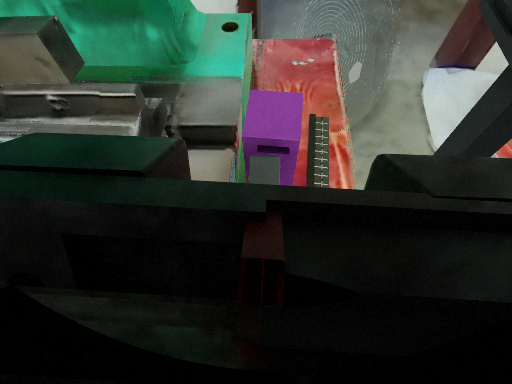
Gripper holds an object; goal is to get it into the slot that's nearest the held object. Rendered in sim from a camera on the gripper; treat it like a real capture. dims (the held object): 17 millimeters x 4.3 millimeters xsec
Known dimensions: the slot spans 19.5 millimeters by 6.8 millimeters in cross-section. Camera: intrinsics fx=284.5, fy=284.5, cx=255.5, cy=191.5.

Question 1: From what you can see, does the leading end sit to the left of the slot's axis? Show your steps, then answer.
Leading end at x=265, y=155, slot at x=272, y=149
Gap along the axis ≈ 7.4 mm
Pushed straight in, it lands at x=266, y=144
Its miss has a component of 7.1 px to the left
Scale that way ≈ 1.74 px/mm
Offset = 7.1 / 1.74 = 4.1 mm
Answer: yes
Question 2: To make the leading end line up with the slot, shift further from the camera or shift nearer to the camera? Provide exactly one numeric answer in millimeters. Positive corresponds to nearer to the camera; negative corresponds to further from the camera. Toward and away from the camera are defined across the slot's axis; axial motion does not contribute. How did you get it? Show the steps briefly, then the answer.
Leading end at x=265, y=155, slot at x=272, y=149
Gap along the axis ≈ 7.4 mm
Pushed straight in, it lands at x=266, y=144
Its miss has a component of 4.2 px nearer to the camera
Scale that way ≈ 1.08 px/mm
Offset = 4.2 / 1.08 = 3.9 mm
Answer: -3.9
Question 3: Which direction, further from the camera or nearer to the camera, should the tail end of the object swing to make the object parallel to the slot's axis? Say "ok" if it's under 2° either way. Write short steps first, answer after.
If it were straight, the object would be seen about 54° from end-on
It's seen about 68° from end-on
Its tail end leans 68 - 54 = 14° further from the camera, so its leading end points nearer to the camera
Answer: nearer
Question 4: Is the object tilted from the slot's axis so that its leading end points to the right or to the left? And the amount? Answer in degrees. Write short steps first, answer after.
Leading end at x=265, y=155
10 mm back along its center line: x=264, y=172
If it were straight, that would be at x=262, y=170
The difference has a component of 1.7 px to the right
At about 1.83 px/mm, that's 1.7 / 1.83 = 0.9 mm
Its tail end leans asin(0.9 / 10) = 5° that way, so its leading end points to the left
Answer: 5° left
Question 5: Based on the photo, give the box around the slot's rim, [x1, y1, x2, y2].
[256, 145, 289, 154]
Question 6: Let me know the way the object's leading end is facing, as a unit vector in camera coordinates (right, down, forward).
[0.04, -0.97, 0.26]
